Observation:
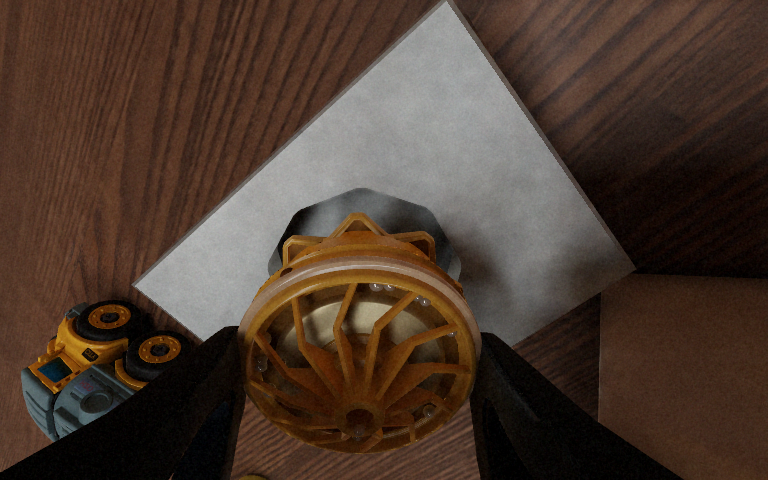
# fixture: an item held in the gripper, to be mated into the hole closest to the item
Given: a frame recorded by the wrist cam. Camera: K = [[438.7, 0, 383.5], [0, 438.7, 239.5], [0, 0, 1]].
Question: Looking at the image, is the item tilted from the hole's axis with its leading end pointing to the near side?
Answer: Yes
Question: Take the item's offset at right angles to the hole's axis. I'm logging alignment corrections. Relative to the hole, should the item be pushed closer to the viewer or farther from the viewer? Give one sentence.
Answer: It should be pushed closer to the viewer.
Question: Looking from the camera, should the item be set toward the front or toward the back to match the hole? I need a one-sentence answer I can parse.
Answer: It should be set toward the front.
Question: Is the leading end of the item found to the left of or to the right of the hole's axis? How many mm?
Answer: 0 mm
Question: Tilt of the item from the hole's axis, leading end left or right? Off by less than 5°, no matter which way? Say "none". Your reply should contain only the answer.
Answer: none
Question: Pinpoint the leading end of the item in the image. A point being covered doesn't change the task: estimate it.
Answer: [361, 303]
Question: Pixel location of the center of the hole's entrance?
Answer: [364, 280]
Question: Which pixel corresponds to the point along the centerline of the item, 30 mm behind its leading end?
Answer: [357, 394]
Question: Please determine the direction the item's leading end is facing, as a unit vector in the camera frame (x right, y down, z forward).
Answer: [-0.02, -0.45, 0.89]
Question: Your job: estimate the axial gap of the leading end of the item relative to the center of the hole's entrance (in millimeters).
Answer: 8 mm
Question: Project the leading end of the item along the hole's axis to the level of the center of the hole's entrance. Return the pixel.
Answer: [362, 287]
